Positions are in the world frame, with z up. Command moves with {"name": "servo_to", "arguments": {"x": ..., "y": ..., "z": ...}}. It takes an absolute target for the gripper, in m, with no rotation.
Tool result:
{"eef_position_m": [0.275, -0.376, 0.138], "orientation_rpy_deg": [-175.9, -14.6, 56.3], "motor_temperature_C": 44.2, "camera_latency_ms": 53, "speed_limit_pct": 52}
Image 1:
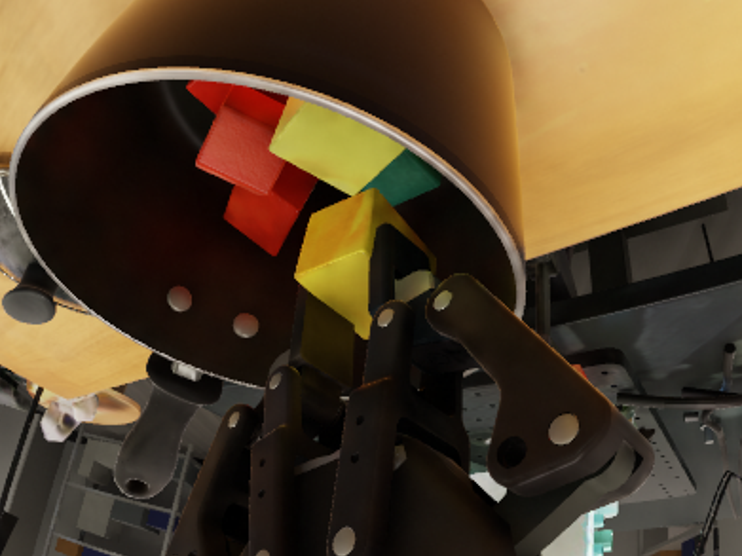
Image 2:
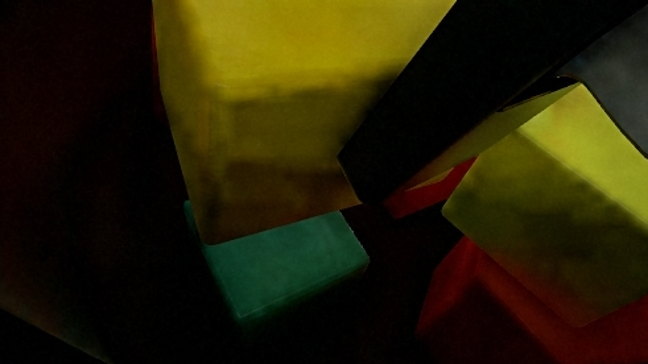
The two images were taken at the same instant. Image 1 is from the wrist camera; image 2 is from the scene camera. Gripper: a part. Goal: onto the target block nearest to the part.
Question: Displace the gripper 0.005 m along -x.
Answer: {"name": "servo_to", "arguments": {"x": 0.270, "y": -0.376, "z": 0.138}}
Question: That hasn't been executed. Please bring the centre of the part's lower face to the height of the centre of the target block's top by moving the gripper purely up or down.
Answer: {"name": "servo_to", "arguments": {"x": 0.275, "y": -0.376, "z": 0.106}}
